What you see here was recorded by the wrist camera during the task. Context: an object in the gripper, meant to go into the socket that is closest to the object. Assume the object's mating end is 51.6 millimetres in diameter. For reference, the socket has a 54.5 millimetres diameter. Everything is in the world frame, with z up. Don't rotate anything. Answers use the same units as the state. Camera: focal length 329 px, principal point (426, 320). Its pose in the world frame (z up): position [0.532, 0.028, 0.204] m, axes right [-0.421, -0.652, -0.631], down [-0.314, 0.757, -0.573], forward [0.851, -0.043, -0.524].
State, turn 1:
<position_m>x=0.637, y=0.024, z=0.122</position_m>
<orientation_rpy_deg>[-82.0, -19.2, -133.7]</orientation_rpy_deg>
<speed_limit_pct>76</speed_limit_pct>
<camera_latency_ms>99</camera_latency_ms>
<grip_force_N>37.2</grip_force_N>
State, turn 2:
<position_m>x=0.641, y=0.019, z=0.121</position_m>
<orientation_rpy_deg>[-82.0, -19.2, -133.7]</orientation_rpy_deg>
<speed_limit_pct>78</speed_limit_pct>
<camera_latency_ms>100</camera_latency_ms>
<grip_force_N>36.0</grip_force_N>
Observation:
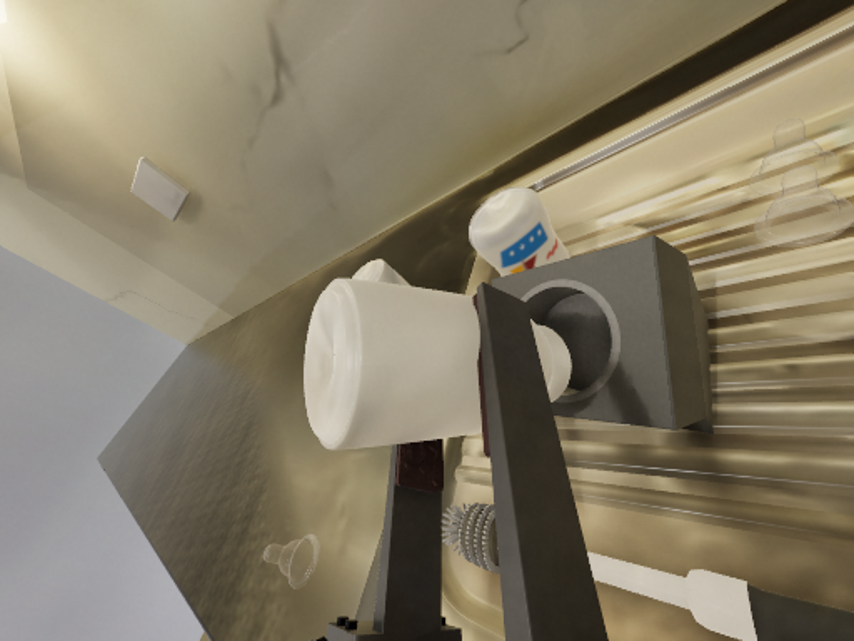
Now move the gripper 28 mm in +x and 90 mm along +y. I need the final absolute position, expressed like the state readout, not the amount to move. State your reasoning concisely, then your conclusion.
Now at x=0.641, y=0.019, z=0.121
Move by x=0.028, y=0.090, z=0.000
x: 0.641 + 0.028 = 0.669
y: 0.019 + 0.090 = 0.109
z: 0.121 + 0.000 = 0.121
So: x=0.669, y=0.109, z=0.121

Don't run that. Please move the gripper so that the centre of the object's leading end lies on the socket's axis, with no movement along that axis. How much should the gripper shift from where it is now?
x=0.005, y=-0.009, z=0.006

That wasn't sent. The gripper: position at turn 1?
x=0.637, y=0.024, z=0.122

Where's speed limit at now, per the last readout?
78%
